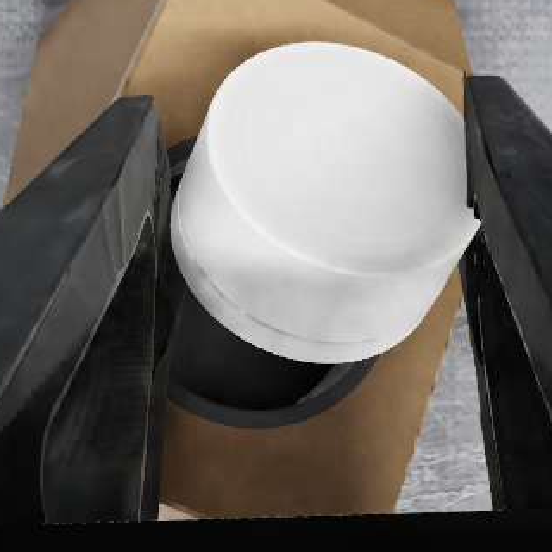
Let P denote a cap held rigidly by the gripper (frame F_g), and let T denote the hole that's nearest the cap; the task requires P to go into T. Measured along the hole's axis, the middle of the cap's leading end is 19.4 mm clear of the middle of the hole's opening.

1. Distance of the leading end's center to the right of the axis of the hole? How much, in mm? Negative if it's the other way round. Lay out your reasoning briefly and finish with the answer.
Leading end at (307, 241), hole at (255, 273)
Gap along the axis ≈ 19.4 mm
Pushed straight in, it lands at (256, 277)
Its miss has a component of 1.3 px to the right
Scale that way ≈ 7.73 px/mm
Offset = 1.3 / 7.73 = 0.2 mm
Answer: 0.2
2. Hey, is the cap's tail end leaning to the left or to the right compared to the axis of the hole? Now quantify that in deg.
2 deg left
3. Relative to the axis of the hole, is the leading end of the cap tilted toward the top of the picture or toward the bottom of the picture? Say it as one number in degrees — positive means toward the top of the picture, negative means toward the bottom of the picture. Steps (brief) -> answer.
Leading end at (307, 241)
10 mm back along its center line: (332, 190)
If it were straight, that would be at (337, 220)
The difference has a component of 31.6 px toward the top of the picture
At about 9.07 px/mm, that's 31.6 / 9.07 = 3.5 mm
Its tail end leans asin(3.5 / 10) = 20° that way, so its leading end points toward the bottom of the picture
Answer: -20
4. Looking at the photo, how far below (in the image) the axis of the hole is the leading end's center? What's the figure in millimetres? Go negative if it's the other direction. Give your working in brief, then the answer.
Leading end at (307, 241), hole at (255, 273)
Gap along the axis ≈ 19.4 mm
Pushed straight in, it lands at (256, 277)
Its miss has a component of 3.0 px toward the bottom of the picture
Scale that way ≈ 7.86 px/mm
Offset = 3.0 / 7.86 = 0.4 mm
Answer: 0.4
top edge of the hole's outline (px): (259, 145)
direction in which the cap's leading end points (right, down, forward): [-0.32, 0.60, 0.73]
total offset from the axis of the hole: 0.4 mm
